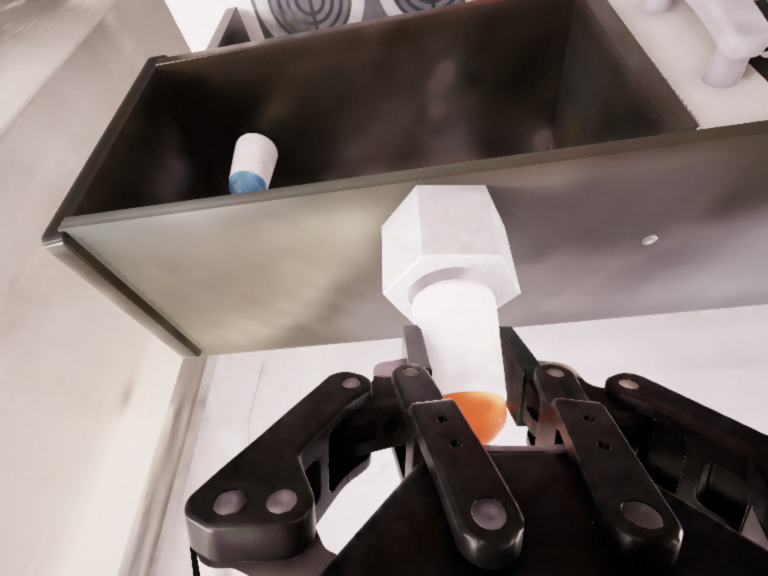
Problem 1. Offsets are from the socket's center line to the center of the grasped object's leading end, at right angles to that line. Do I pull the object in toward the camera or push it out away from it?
Push it out away from the camera, 7 mm.
